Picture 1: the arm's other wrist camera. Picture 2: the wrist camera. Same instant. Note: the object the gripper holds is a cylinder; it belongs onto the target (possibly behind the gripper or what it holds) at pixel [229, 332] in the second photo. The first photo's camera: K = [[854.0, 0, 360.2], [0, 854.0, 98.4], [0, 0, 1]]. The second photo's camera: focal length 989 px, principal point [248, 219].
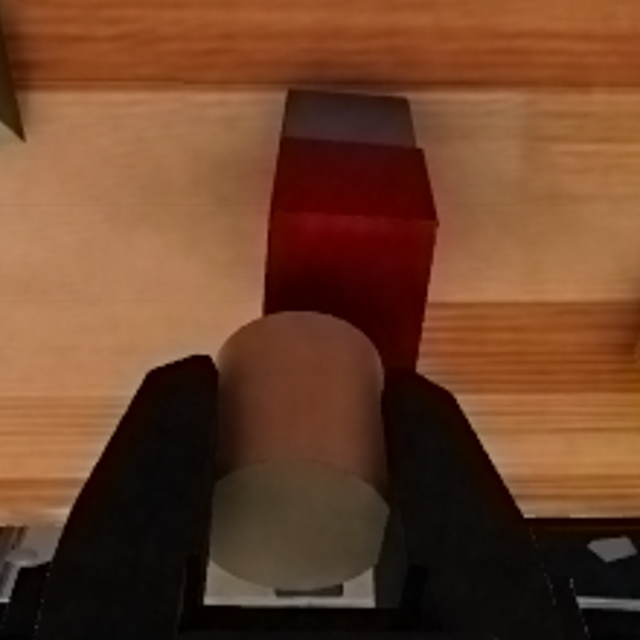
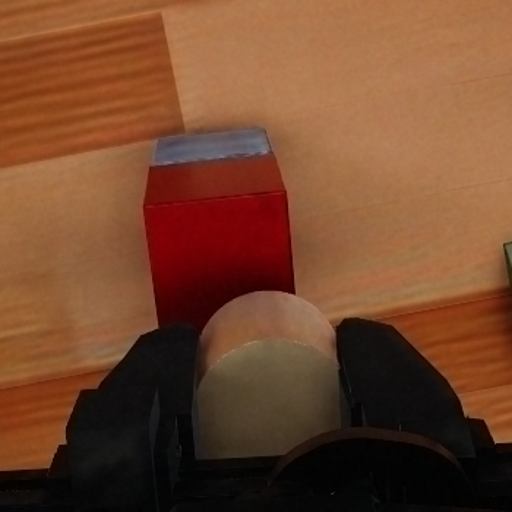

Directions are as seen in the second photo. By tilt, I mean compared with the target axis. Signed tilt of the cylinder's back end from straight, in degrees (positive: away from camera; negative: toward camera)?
-5°
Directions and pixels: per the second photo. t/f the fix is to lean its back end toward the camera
false
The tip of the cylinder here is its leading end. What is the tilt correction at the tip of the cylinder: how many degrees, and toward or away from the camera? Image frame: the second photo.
5° toward the camera
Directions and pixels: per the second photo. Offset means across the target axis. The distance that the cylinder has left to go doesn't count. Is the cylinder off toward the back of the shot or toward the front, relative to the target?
Toward the back
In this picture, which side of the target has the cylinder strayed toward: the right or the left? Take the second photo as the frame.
It has strayed toward the right.
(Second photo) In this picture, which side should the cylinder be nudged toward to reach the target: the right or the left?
It should be nudged toward the left.
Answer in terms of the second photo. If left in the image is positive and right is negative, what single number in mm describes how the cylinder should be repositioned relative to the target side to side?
+7.2 mm
